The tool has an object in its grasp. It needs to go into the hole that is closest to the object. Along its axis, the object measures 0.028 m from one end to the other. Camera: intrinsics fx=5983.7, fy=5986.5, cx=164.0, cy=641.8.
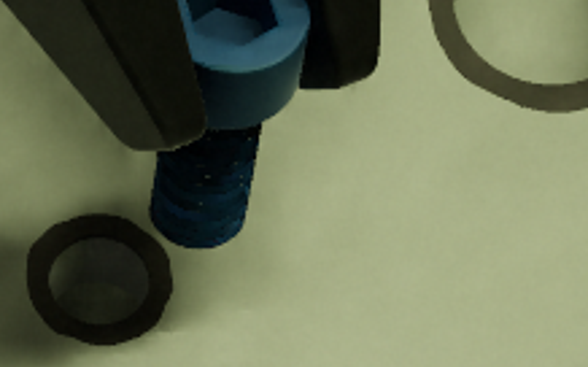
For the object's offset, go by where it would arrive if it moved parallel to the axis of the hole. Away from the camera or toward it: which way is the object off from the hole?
away
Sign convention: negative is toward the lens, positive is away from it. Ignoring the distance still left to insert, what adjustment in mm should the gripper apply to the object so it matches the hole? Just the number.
-1.0
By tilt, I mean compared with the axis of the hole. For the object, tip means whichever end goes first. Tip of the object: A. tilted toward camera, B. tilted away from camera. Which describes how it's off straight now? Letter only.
A
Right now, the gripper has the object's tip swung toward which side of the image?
Left
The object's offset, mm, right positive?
8.0 mm
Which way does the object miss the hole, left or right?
right
